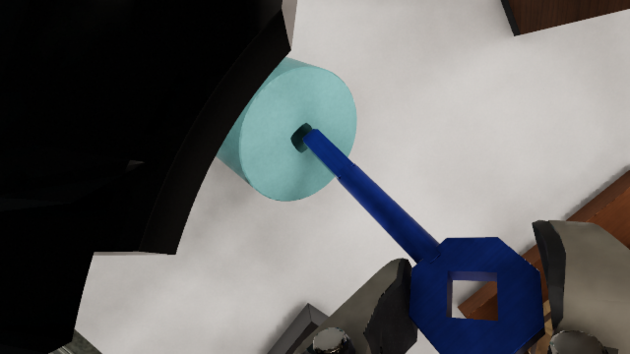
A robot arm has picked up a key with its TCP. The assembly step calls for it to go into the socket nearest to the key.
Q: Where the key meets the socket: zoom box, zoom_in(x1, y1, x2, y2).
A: zoom_in(260, 90, 360, 190)
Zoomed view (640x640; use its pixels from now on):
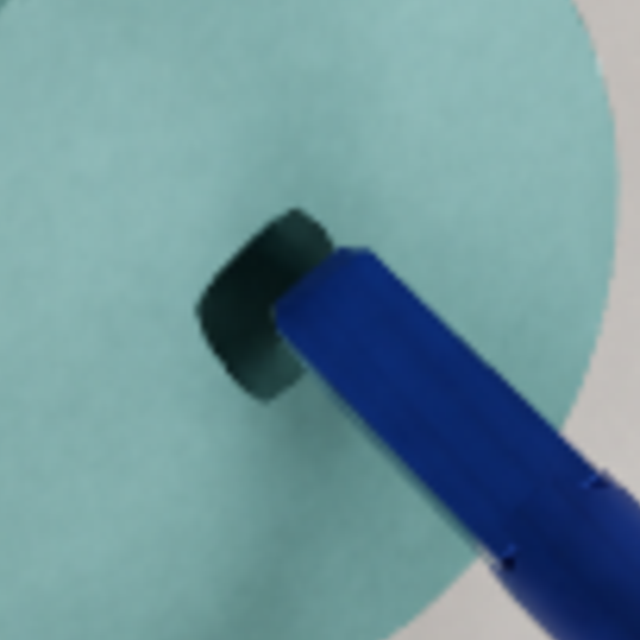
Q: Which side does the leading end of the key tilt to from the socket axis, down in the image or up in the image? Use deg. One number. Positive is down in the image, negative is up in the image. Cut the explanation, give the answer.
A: -11
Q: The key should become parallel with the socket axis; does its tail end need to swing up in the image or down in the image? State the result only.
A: up
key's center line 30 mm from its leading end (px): [575, 553]
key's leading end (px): [324, 301]
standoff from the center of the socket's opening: 3.2 mm
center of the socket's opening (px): [279, 306]
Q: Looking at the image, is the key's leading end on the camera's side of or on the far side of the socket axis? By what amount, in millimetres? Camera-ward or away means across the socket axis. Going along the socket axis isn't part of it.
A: far side, 0.6 mm
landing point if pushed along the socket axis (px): [298, 286]
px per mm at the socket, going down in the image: 15.1
